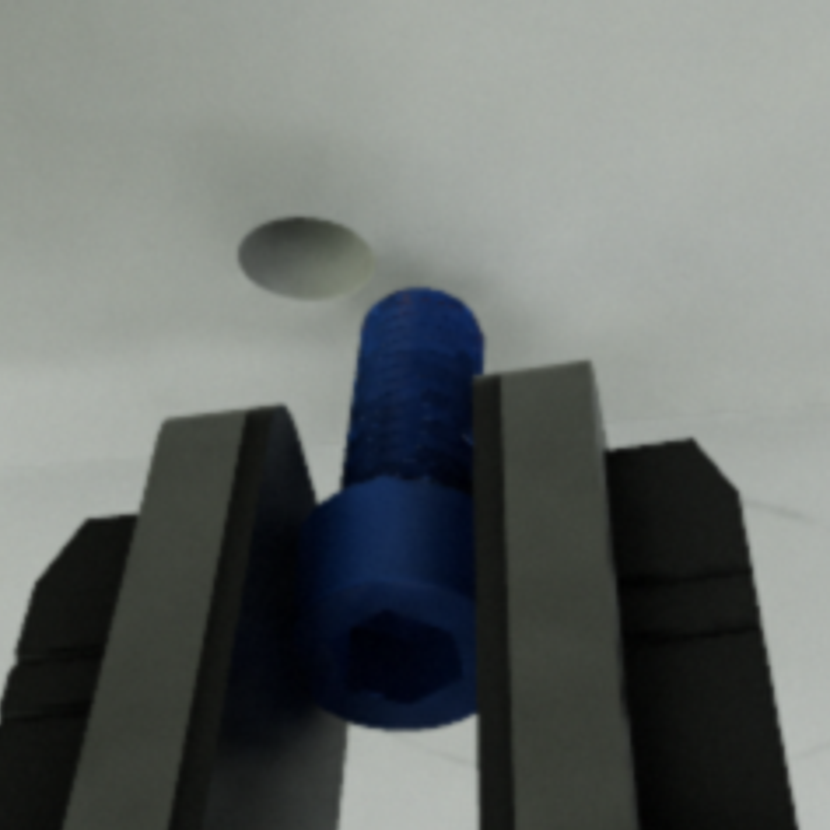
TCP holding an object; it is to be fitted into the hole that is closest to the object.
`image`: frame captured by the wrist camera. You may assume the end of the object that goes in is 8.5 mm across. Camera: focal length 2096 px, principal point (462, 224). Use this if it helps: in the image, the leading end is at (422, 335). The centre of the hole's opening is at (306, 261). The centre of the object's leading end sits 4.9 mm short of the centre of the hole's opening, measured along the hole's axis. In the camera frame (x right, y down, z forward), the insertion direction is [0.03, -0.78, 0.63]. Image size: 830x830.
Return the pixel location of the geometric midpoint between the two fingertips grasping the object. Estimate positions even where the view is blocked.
(406, 588)

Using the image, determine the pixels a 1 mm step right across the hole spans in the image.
14.9

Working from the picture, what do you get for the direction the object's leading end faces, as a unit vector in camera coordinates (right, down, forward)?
[0.03, -0.61, 0.79]

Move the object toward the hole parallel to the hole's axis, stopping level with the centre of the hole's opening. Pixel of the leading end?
(425, 277)

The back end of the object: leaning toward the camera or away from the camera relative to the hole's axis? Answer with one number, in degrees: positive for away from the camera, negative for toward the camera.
-13

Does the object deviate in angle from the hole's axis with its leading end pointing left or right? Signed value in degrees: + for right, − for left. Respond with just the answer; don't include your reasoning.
1

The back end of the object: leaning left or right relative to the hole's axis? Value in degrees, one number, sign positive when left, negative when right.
1

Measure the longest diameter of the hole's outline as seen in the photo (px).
132

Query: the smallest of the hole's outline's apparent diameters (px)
82
